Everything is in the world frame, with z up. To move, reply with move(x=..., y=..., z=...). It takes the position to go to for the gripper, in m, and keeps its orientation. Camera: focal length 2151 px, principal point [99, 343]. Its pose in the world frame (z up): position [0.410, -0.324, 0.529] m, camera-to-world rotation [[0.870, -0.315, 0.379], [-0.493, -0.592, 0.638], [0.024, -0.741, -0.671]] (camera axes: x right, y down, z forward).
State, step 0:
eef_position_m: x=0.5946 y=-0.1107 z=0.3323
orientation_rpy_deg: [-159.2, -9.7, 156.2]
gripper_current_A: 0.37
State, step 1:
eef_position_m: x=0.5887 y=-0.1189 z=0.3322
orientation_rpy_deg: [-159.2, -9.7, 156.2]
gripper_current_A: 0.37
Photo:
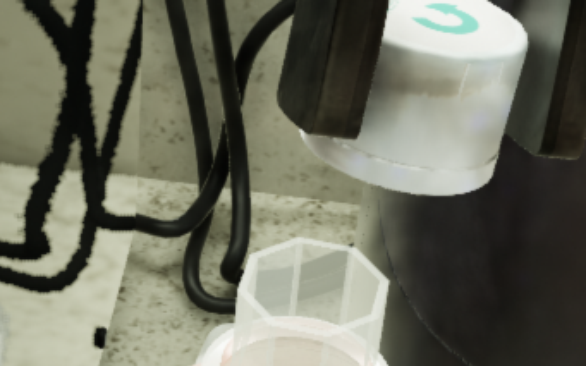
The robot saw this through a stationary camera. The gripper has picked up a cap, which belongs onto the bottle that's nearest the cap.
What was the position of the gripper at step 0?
x=0.5946 y=-0.1107 z=0.3323
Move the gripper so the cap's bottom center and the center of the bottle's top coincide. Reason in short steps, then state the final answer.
Now at x=0.5887 y=-0.1189 z=0.3322
Move by x=-0.0106 y=0.0029 z=-0.0261
x: 0.5887 - 0.0106 = 0.5781
y: -0.1189 + 0.0029 = -0.1160
z: 0.3322 - 0.0261 = 0.3061
So: move(x=0.5781, y=-0.1160, z=0.3061)
